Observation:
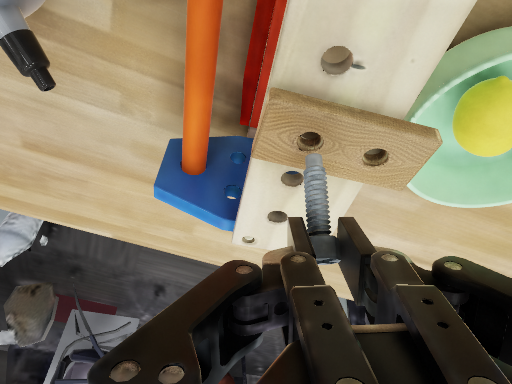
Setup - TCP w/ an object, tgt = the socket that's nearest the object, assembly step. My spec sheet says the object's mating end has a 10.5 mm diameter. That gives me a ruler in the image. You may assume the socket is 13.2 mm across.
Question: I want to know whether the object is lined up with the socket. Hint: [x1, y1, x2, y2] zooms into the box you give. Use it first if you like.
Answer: [240, 90, 380, 230]
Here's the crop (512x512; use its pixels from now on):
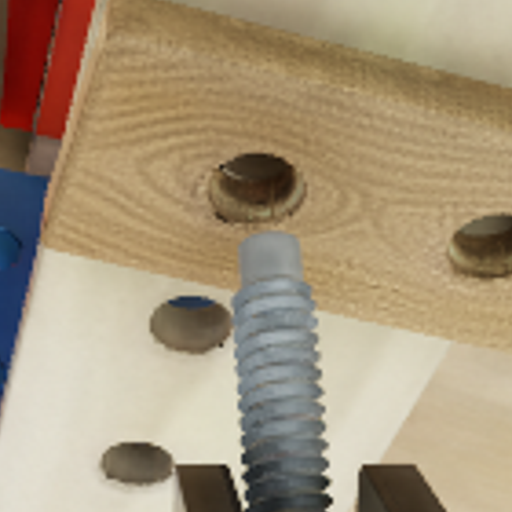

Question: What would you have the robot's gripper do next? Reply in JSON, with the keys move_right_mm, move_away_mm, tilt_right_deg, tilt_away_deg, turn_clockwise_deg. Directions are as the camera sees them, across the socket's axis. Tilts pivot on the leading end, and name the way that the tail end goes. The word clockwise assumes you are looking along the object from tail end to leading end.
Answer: {"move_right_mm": -1.7, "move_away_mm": -1.3, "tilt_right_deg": -2, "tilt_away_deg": -20, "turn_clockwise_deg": 0}

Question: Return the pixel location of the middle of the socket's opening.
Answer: (254, 191)

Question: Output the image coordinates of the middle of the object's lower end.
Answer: (268, 243)

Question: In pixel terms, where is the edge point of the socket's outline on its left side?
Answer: (206, 194)

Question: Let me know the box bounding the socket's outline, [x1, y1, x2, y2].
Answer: [206, 155, 302, 226]

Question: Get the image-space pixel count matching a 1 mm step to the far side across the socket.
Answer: 5.4

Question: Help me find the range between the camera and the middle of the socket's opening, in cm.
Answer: 19.2 cm

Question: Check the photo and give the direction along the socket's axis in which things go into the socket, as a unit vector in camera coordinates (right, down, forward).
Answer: [0.08, -0.76, 0.65]

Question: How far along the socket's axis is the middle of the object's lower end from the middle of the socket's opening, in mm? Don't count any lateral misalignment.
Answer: 9.0 mm

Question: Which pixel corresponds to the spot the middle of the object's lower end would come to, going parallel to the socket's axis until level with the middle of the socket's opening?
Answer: (267, 198)

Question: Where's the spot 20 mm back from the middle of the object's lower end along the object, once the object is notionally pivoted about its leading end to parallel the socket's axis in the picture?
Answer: (272, 353)
